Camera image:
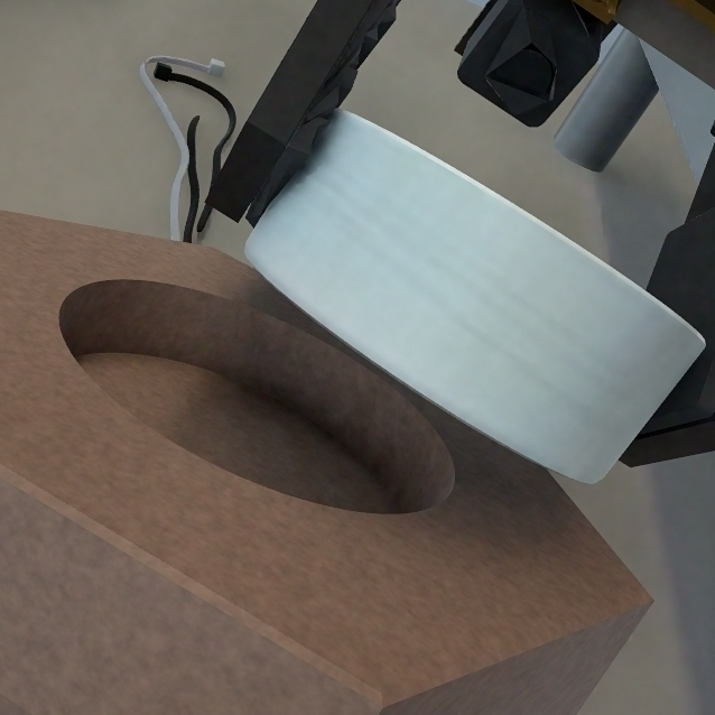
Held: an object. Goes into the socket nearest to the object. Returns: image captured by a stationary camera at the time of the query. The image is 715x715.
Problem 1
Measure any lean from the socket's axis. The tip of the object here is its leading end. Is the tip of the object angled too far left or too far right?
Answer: Too far left
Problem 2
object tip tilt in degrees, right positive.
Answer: -7
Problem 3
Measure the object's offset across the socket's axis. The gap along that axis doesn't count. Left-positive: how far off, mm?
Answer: -21.2 mm
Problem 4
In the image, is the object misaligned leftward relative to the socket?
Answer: No
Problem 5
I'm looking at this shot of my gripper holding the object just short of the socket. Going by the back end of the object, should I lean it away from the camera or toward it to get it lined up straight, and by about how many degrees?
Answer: Toward the camera, 9°
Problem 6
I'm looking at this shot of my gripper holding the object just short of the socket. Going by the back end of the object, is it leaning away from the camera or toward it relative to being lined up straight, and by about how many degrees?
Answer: Away from the camera, 9°
